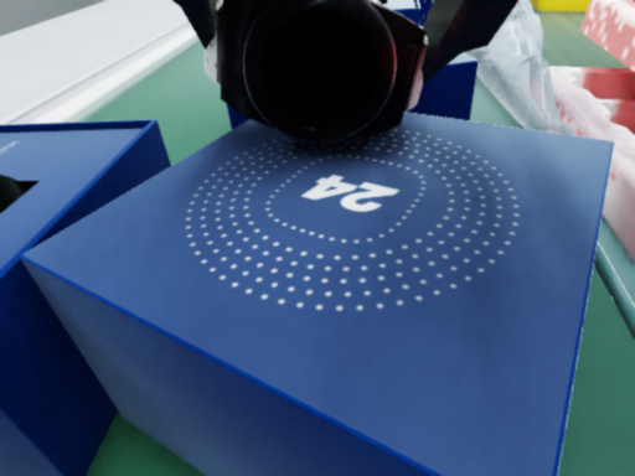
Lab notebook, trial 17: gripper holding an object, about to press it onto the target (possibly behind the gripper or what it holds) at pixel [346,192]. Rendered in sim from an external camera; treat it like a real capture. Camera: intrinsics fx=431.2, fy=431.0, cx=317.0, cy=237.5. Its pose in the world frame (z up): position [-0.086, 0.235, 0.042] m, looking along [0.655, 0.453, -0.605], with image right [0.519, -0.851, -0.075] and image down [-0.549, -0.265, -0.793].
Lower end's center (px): (309, 139)
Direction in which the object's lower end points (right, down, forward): [-0.15, 0.80, 0.58]
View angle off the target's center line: 59 deg
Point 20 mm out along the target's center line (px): (344, 126)
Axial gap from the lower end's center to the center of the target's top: 7.1 mm
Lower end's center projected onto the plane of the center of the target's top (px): (310, 160)
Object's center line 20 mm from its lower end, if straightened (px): (303, 75)
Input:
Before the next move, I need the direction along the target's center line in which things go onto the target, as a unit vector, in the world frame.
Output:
[0.00, 0.00, -1.00]
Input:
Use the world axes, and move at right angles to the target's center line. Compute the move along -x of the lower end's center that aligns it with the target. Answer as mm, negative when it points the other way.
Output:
12.9
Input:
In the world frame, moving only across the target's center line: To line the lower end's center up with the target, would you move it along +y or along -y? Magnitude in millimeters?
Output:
20.3 mm -y
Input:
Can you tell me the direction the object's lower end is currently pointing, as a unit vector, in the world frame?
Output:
[-0.14, 0.18, -0.97]
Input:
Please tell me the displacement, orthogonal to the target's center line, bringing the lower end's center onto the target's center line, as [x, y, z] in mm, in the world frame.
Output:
[-12.9, -20.3, 0.0]
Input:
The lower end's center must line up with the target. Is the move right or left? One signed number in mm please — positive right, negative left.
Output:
10.3
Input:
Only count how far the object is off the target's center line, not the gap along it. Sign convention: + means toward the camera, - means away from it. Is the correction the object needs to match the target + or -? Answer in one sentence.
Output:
The correction is +.
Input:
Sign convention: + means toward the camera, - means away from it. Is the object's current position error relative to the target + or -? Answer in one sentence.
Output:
The error is -.
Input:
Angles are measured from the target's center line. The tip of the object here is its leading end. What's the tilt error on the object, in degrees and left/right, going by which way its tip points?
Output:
13° left
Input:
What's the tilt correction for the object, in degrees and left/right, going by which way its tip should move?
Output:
13° right
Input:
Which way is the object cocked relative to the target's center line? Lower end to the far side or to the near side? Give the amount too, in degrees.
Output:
1 deg to the near side
